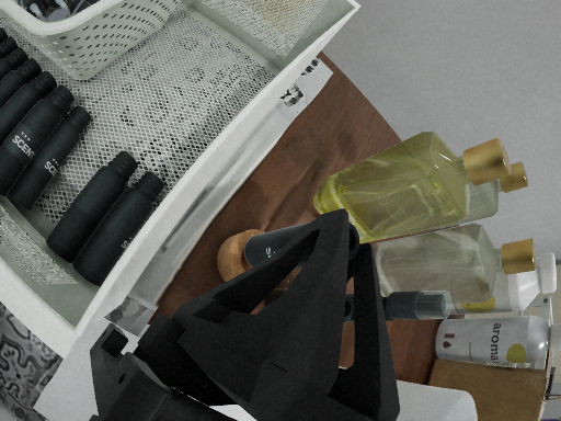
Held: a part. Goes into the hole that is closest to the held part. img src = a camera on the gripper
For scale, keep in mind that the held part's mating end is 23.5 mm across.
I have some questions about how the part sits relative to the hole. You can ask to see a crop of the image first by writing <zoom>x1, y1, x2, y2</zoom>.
<zoom>190, 180, 300, 290</zoom>
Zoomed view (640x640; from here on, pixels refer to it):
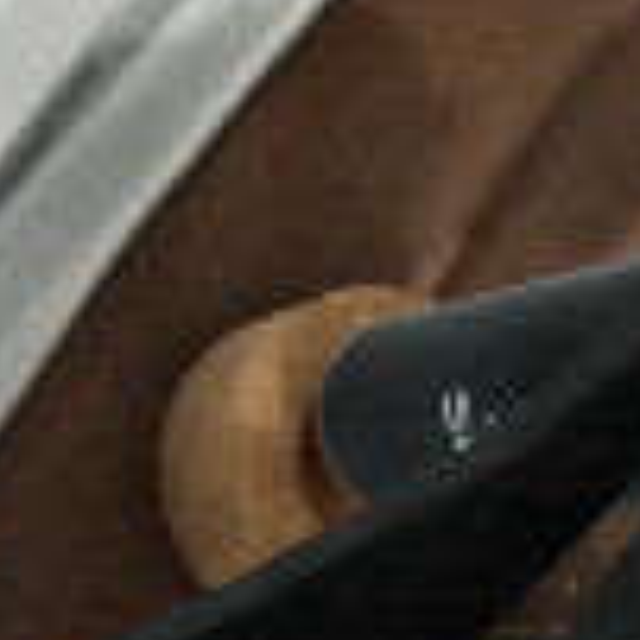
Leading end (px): [400, 418]
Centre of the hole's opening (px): [391, 460]
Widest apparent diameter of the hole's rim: 203 px
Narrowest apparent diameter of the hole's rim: 180 px
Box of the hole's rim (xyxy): [297, 359, 479, 561]
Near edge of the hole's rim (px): [298, 476]
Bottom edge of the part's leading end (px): [416, 517]
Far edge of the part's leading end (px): [484, 404]
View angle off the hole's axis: 27°
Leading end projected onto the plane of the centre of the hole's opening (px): [362, 426]
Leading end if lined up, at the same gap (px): [430, 454]
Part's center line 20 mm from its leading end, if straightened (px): [485, 401]
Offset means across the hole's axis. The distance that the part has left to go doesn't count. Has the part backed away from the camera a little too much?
No
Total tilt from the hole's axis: 3°
